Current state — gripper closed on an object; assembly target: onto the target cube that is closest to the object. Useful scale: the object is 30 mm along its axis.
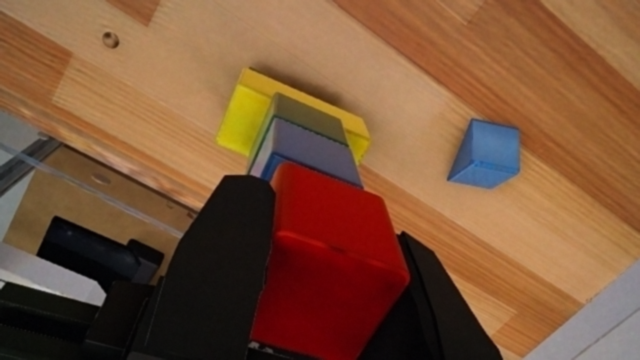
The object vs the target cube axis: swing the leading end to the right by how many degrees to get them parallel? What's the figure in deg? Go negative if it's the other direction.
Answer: -0.5

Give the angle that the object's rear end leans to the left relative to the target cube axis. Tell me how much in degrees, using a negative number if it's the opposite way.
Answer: 0.5

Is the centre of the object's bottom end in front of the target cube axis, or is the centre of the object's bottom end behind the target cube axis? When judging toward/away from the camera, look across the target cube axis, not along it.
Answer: in front

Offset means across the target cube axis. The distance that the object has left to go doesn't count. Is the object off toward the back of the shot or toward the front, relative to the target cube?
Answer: Toward the front

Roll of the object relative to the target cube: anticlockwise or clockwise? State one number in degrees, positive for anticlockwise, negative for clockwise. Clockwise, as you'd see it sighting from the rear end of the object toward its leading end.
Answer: 0.7

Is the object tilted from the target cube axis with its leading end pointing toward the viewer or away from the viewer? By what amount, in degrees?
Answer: toward, 1.1°

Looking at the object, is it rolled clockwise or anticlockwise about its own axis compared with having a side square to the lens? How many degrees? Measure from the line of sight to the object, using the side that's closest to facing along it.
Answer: clockwise, 26.9°

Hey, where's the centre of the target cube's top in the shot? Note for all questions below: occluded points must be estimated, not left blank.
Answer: (299, 211)

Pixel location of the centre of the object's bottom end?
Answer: (312, 223)

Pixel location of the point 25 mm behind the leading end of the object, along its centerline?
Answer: (317, 289)

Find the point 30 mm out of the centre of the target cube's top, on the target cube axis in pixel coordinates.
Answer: (301, 278)

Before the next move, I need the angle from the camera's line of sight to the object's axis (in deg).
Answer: 33.5°

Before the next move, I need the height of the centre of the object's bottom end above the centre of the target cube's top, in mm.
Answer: 13 mm

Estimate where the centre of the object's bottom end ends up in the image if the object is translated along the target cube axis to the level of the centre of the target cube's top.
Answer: (311, 199)

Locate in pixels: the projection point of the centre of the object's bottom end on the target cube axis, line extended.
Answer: (300, 236)
